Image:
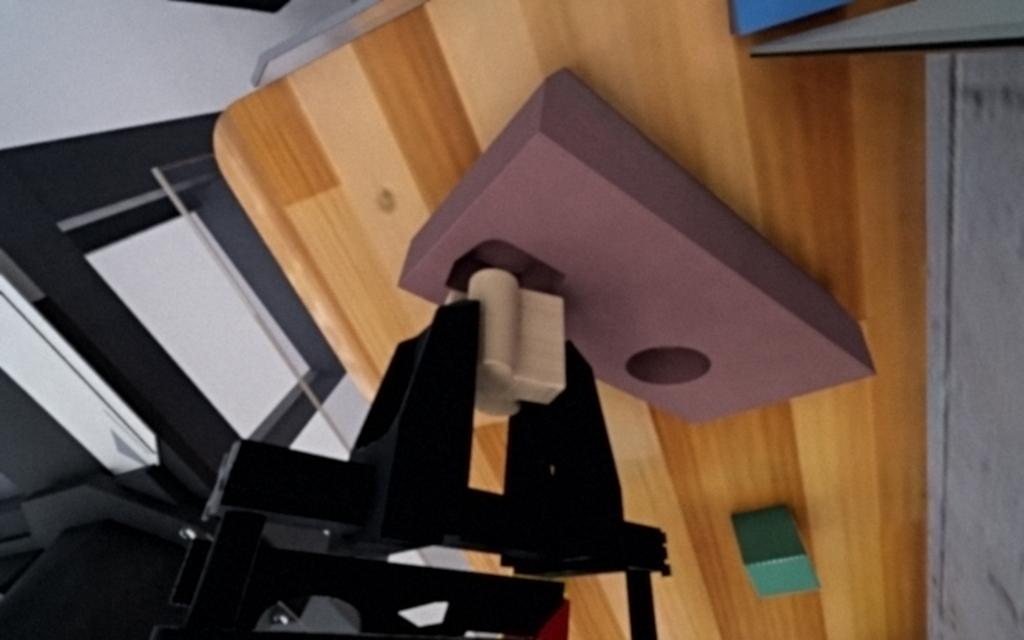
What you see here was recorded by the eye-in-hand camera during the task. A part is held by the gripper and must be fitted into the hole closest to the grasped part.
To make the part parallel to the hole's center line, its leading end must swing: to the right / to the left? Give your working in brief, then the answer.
Leading end at (499, 305)
20 mm back along its center line: (495, 371)
If it were straight, that would be at (489, 370)
The difference has a component of 6.0 px to the right
At about 4.02 px/mm, that's 6.0 / 4.02 = 1.5 mm
Its tail end leans asin(1.5 / 20) = 4° that way, so its leading end points to the left
Final answer: right

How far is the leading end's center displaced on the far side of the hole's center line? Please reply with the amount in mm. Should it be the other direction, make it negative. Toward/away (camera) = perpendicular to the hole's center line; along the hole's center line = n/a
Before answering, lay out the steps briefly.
Leading end at (499, 305), hole at (502, 280)
Gap along the axis ≈ 9.7 mm
Pushed straight in, it lands at (504, 277)
Its miss has a component of 3.5 px nearer to the camera
Scale that way ≈ 2.16 px/mm
Offset = 3.5 / 2.16 = 1.6 mm
Final answer: -1.6

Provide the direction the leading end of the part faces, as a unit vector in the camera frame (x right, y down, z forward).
[0.04, -0.84, 0.54]

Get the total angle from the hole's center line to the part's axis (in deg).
4°

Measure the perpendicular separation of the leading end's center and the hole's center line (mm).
1.6 mm
